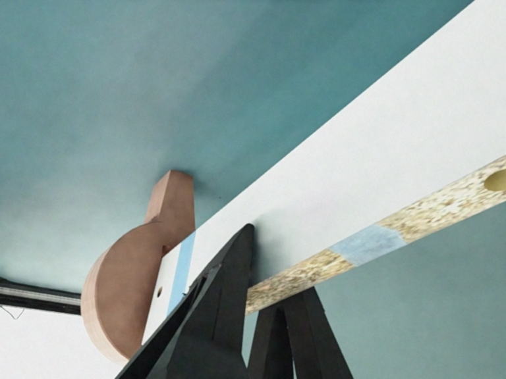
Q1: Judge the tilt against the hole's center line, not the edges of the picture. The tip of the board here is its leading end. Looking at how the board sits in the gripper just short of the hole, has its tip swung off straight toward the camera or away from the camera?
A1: Its tip has swung 5.2° toward the camera.
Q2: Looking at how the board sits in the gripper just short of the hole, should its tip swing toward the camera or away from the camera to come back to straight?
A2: Its tip should swing 5.2° away from the camera.
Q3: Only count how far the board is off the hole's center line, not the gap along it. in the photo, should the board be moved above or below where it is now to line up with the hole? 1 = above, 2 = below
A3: 1
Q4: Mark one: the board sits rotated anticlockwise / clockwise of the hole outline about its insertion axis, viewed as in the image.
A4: clockwise
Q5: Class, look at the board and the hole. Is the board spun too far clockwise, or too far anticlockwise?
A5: clockwise
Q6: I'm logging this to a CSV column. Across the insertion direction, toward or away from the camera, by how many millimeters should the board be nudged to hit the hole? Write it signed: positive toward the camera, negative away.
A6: -9
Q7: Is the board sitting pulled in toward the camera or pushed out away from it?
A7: Pulled in toward the camera, 9 mm.
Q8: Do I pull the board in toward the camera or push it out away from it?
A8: Push it out away from the camera, 9 mm.
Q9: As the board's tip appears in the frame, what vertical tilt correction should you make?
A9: Tip tilted up
